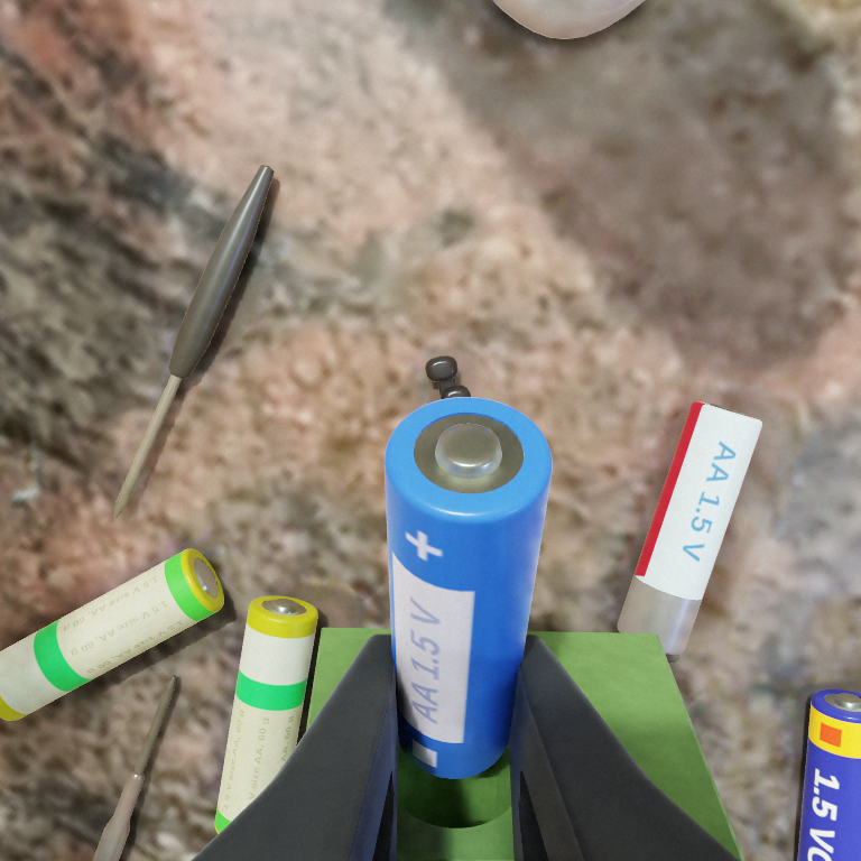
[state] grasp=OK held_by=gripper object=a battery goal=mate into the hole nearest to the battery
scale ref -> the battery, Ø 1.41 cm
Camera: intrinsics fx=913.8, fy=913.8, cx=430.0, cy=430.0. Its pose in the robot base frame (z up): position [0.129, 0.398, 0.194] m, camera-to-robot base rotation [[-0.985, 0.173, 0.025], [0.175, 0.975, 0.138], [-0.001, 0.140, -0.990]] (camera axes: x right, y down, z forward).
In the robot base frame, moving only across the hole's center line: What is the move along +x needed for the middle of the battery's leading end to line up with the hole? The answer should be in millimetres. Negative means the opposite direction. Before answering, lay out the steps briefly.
Move right ≈ 0.4 mm, along [-0.97, 0.22, 0.05]
Move to the far side ≈ 0.1 mm, along [-0.11, -0.27, -0.96]
x: 0.4 × -0.97 + 0.1 × -0.11 = -0.4 mm
Answer: -0.4
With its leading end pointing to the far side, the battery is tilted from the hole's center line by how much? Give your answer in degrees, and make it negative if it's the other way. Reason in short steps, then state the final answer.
If it were straight, the battery would be seen about 47° from end-on
It's seen about 26° from end-on
Its rear end leans 47 - 26 = 21° to the near side, so its leading end points to the far side
Answer: 21
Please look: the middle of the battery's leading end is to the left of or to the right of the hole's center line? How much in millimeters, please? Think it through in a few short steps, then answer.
Leading end at (452, 725), hole at (453, 773)
Gap along the axis ≈ 7.8 mm
Pushed straight in, it lands at (450, 773)
Its miss has a component of 3.0 px left
Scale that way ≈ 7.97 px/mm
Offset = 3.0 / 7.97 = 0.4 mm
Answer: 0.4 mm left
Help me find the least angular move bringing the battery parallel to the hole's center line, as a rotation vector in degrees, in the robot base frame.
[21, -5, -1]
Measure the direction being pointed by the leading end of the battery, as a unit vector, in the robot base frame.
[0.15, 0.77, -0.62]
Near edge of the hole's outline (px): (450, 828)
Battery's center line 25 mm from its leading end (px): (459, 613)
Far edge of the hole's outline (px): (455, 725)
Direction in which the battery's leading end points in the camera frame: [-0.01, 0.69, 0.72]
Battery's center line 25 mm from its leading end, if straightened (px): (462, 551)
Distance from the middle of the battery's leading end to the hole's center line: 0.4 mm
